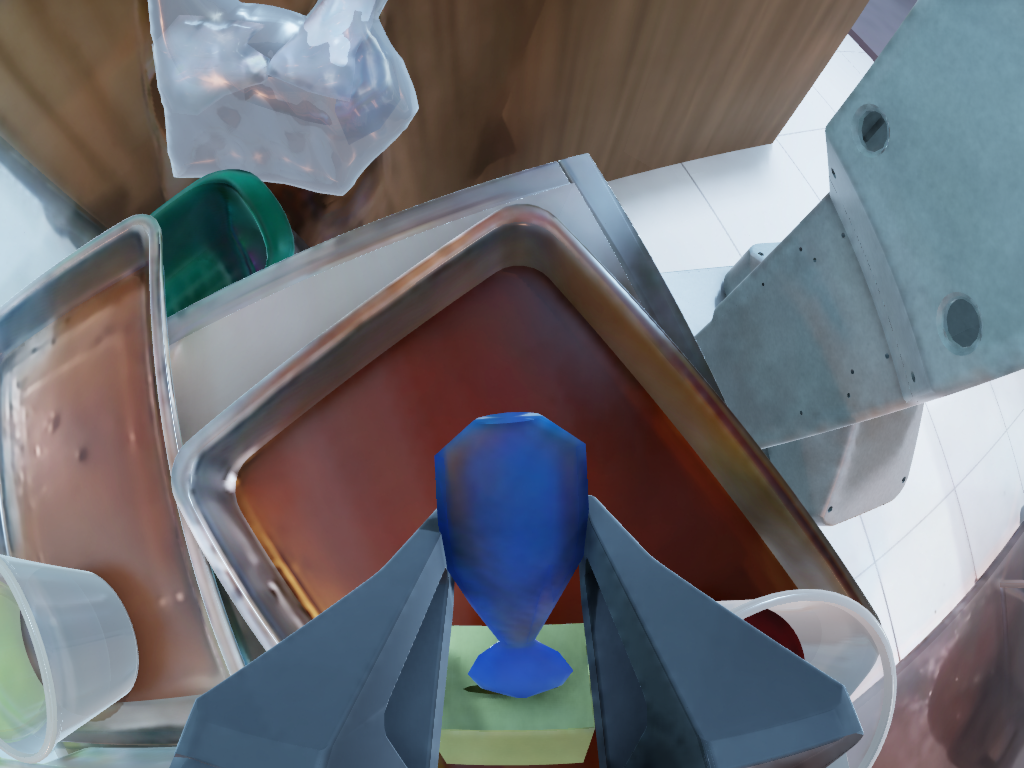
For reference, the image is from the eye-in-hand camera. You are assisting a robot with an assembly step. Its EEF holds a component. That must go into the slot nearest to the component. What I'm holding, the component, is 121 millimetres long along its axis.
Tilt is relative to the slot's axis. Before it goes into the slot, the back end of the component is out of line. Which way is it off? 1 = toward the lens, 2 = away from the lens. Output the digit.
1
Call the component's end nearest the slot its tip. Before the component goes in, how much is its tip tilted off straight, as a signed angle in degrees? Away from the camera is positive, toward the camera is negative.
+2°
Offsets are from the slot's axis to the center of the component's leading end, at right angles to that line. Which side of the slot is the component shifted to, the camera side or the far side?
The camera side, 3 mm.
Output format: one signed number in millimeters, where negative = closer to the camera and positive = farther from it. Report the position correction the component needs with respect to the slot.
3
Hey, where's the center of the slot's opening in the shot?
(512, 688)
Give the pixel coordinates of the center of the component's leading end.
(521, 694)
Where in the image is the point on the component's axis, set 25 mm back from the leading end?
(520, 667)
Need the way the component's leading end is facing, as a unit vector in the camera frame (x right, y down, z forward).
[0.03, 0.84, 0.54]
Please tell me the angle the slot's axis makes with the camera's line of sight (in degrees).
23
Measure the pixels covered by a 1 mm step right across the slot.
2.8
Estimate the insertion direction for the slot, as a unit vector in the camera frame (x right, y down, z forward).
[0.04, 0.85, 0.52]
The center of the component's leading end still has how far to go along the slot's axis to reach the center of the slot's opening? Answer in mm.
1 mm
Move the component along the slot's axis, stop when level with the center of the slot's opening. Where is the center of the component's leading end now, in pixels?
(521, 695)
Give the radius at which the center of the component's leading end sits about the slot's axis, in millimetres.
4
